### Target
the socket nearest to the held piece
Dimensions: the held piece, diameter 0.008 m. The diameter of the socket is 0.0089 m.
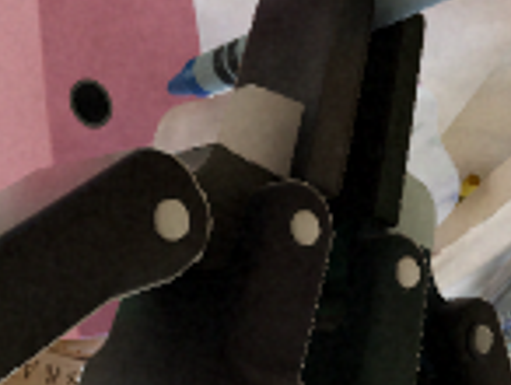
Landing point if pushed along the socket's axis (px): [118, 110]
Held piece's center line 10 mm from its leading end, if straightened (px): [202, 76]

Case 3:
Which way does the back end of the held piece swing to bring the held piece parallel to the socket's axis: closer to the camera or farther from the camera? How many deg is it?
2.7° farther
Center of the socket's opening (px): [91, 103]
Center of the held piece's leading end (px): [170, 89]
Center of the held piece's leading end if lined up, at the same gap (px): [142, 81]
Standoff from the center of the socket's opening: 18.6 mm
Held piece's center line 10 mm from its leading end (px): [200, 77]
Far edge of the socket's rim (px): [106, 97]

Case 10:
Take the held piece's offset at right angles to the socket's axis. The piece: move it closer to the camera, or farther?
Closer
